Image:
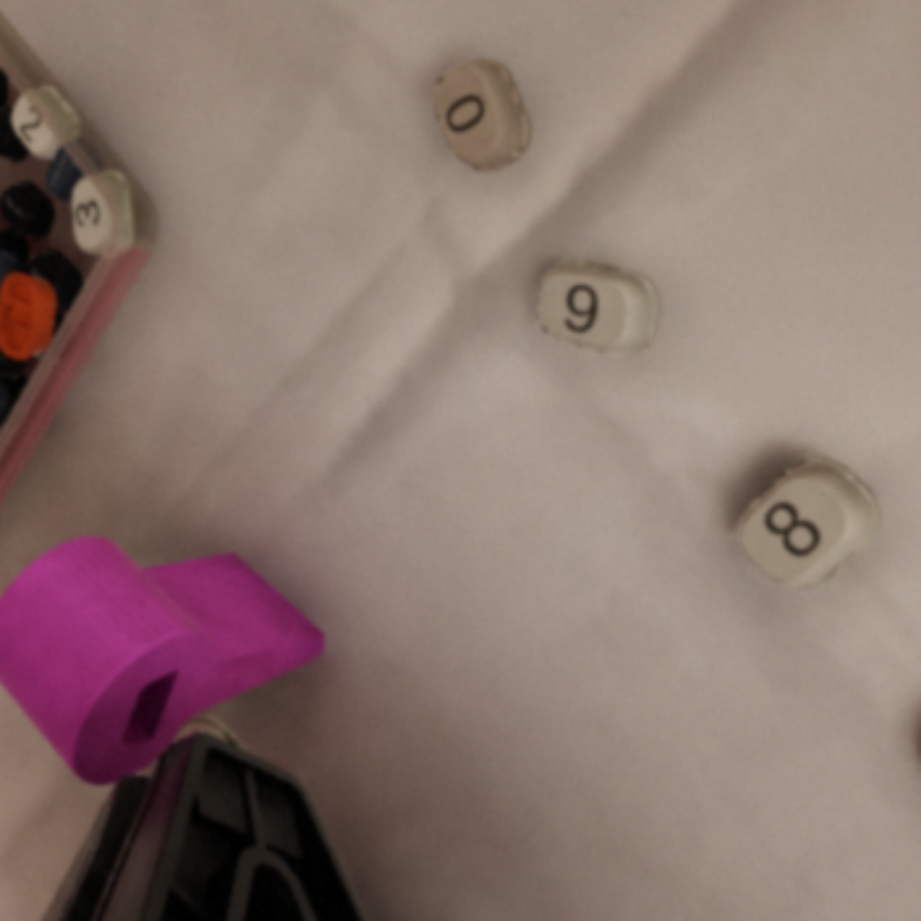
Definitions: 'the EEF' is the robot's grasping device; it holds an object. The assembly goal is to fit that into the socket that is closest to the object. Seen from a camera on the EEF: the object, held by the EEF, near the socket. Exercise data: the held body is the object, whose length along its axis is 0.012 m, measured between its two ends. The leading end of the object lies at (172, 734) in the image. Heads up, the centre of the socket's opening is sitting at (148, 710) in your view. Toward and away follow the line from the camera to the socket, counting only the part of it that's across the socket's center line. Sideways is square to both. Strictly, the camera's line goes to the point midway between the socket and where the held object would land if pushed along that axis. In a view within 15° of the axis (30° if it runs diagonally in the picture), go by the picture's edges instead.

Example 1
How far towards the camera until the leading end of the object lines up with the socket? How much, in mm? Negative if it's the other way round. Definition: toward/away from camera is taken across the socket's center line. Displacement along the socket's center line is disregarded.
-2.0
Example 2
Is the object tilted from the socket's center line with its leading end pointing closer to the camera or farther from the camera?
Closer
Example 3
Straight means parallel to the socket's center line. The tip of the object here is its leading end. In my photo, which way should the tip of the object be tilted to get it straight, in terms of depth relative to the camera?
Away from the camera
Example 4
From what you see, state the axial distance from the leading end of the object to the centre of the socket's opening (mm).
4.8 mm
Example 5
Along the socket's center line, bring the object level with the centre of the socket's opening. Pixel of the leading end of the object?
(143, 702)
